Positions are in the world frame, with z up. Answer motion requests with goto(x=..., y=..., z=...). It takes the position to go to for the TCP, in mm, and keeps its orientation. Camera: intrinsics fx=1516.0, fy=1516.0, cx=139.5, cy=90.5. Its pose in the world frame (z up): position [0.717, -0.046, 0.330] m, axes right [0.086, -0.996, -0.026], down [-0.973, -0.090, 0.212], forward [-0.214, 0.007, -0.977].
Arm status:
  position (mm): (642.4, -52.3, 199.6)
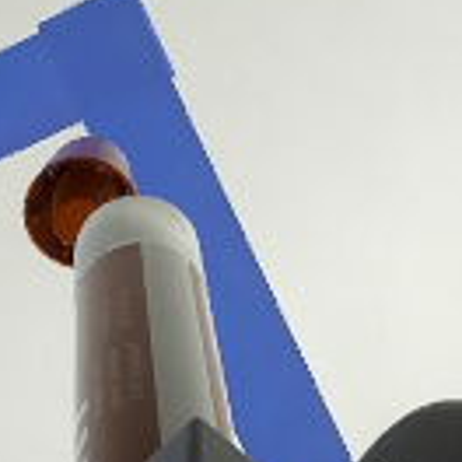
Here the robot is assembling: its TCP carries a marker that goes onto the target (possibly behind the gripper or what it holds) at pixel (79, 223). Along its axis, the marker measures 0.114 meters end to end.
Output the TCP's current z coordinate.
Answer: 199.6 mm
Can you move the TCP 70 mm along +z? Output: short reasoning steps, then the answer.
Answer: Now at (642.4, -52.3, 199.6)
Move by (0.0, 0.0, 70.0)
x: 642.4 + 0.0 = 642.4
y: -52.3 + 0.0 = -52.3
z: 199.6 + 70.0 = 269.6
Answer: goto(x=642.4, y=-52.3, z=269.6)
